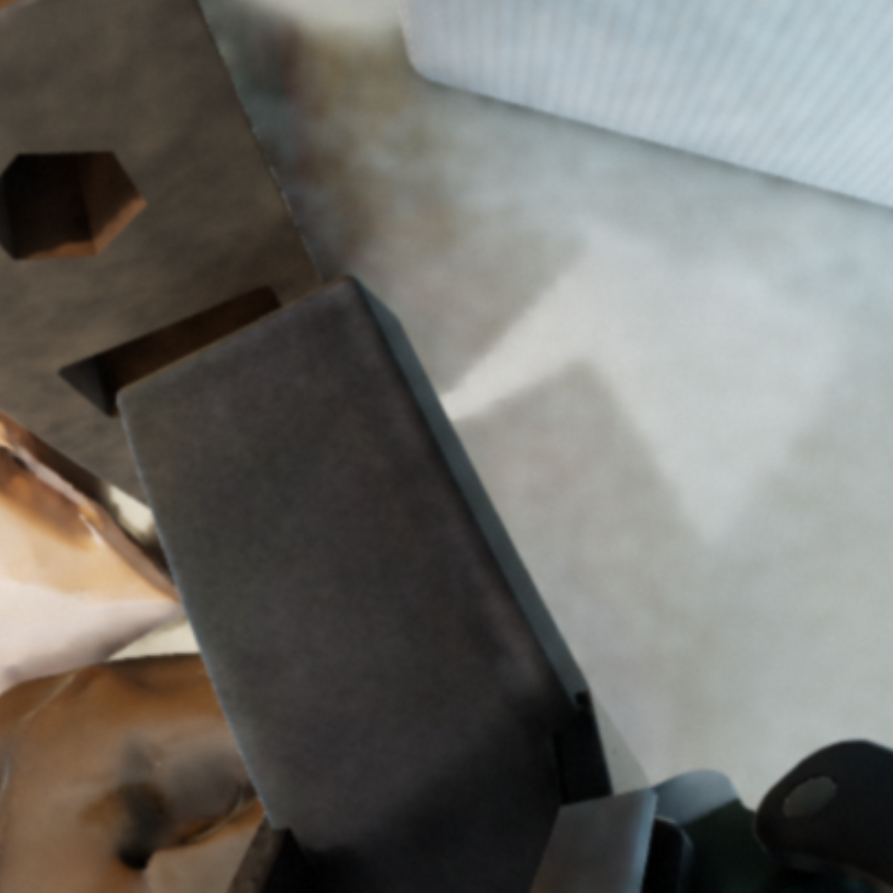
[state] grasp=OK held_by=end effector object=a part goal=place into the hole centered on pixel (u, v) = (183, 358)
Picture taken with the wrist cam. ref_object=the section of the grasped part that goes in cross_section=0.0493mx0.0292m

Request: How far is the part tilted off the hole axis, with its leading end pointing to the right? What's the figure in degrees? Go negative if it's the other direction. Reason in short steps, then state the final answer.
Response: Leading end at (258, 350)
50 mm back along its center line: (363, 599)
If it were straight, that would be at (358, 597)
The difference has a component of 5.2 px to the right
At about 6.21 px/mm, that's 5.2 / 6.21 = 0.8 mm
Its tail end leans asin(0.8 / 50) = 1° that way, so its leading end points to the left
Answer: -1
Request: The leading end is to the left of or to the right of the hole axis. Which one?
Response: right
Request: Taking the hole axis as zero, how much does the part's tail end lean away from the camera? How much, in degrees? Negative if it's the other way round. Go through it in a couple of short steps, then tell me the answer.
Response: If it were straight, the part would be seen about 62° from end-on
It's seen about 67° from end-on
Its tail end leans 67 - 62 = 5° further from the camera, so its leading end points nearer to the camera
Answer: 5
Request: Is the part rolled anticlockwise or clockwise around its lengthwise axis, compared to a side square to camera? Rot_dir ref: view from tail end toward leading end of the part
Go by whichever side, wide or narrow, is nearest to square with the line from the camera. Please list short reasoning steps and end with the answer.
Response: Across its leading end, its midline runs from (151, 404) to (372, 289)
Square to the camera, that would run from (135, 394) to (379, 303)
So it's rolled about 17° anticlockwise
Answer: anticlockwise
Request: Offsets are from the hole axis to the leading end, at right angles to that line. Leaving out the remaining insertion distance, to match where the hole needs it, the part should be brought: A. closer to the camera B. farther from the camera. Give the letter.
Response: B
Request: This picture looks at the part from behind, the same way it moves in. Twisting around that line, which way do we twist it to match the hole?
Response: Clockwise.
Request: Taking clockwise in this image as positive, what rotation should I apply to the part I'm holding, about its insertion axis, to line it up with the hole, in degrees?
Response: +11°
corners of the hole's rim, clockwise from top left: (53, 370), (268, 282), (302, 342), (111, 419)
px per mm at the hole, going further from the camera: 2.2
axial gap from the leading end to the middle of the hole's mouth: 19.2 mm
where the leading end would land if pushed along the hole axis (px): (228, 271)
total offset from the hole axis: 31.7 mm
